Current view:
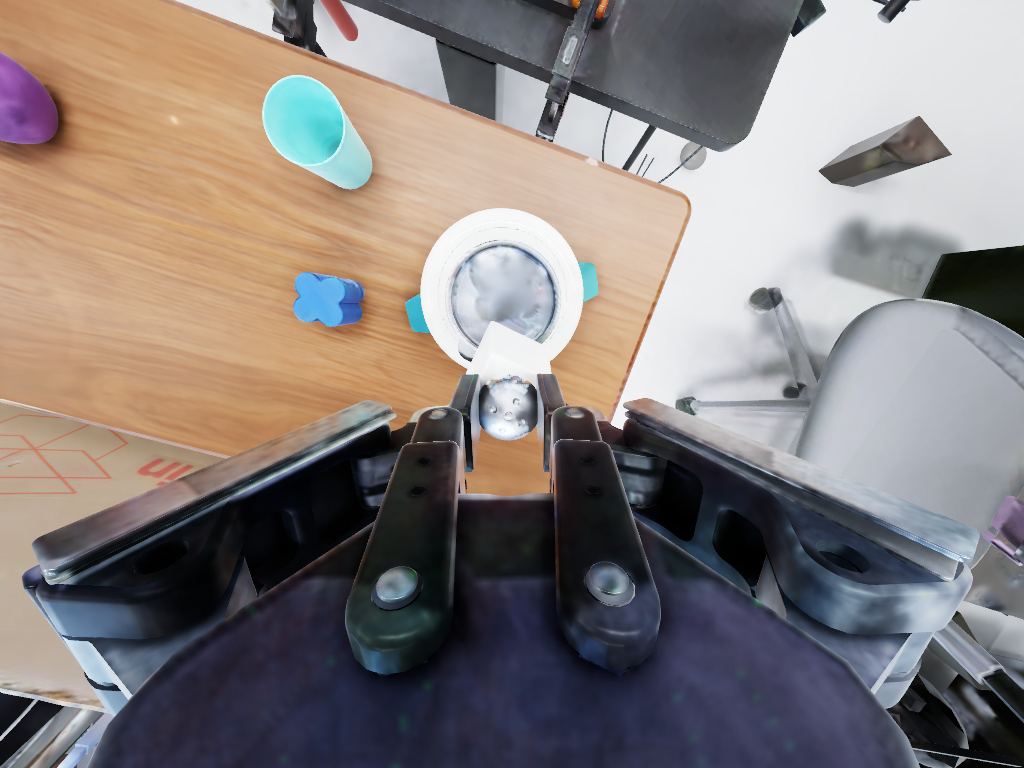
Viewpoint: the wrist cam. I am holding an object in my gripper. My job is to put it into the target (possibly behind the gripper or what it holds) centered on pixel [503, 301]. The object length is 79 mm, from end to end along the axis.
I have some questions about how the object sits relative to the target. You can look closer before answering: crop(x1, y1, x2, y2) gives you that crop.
crop(380, 190, 710, 520)
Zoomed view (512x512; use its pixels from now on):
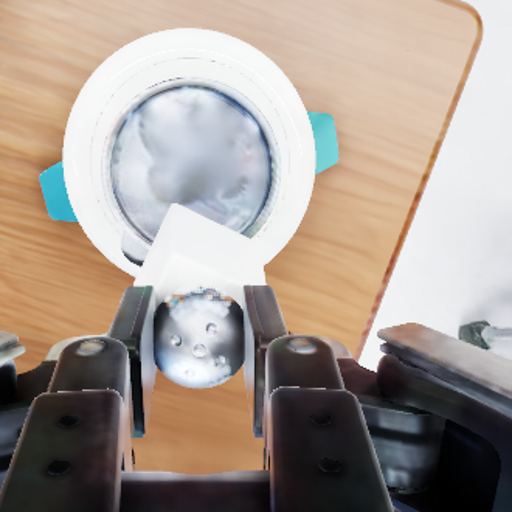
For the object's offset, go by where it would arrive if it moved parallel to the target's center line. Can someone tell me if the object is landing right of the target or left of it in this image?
It's landing right of it.
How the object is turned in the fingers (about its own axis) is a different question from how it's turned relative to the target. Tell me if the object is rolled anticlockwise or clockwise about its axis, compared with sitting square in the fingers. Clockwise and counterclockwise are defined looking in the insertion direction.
Clockwise
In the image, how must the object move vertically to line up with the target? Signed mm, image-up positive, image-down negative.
+33 mm
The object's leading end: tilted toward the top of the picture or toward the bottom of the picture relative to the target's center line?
Up
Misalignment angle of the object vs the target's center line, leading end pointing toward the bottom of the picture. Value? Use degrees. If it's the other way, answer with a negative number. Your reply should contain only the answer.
-7
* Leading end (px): (196, 264)
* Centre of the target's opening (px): (191, 172)
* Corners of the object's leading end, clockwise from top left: (172, 200), (261, 243), (218, 324), (132, 286)
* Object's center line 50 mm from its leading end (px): (197, 313)
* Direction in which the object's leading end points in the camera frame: [-0.02, -0.33, 0.94]
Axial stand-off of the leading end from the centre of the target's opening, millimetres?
Hard to tell when looking along the axis: probably 0 to 21 mm. A side view would help.
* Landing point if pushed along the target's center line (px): (195, 263)
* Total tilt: 7°
